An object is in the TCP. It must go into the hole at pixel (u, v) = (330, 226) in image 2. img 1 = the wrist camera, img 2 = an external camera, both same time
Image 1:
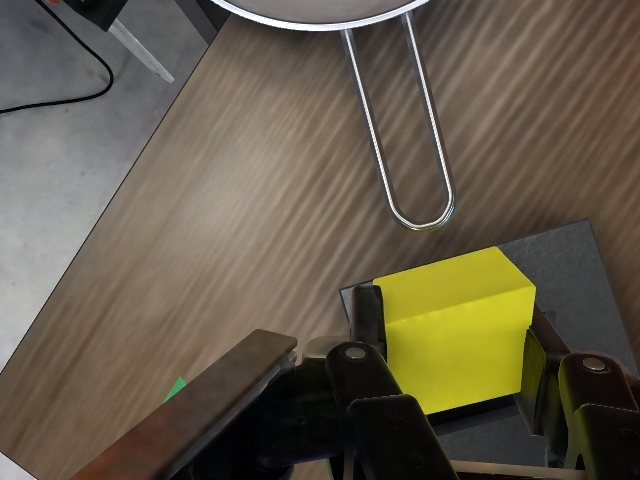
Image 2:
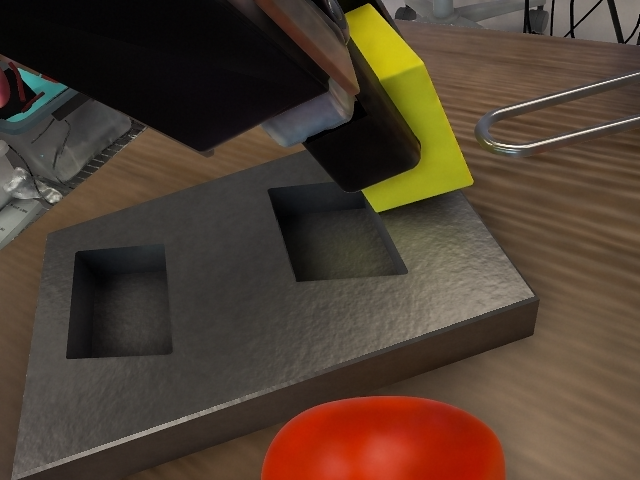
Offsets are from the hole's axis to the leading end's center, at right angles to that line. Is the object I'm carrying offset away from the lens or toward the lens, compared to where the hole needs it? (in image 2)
It's offset away from the lens.
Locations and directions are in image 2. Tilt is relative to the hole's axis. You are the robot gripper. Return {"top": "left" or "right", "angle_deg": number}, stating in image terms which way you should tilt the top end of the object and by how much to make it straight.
{"top": "right", "angle_deg": 17}
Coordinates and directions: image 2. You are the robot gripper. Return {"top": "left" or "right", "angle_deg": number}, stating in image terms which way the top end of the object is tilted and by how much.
{"top": "left", "angle_deg": 17}
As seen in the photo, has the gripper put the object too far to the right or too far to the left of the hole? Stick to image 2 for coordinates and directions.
It has put it too far to the right.
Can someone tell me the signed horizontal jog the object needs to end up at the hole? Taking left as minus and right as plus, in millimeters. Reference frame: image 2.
-23.2 mm
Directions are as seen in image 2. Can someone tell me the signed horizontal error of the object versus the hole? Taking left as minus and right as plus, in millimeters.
+23.2 mm
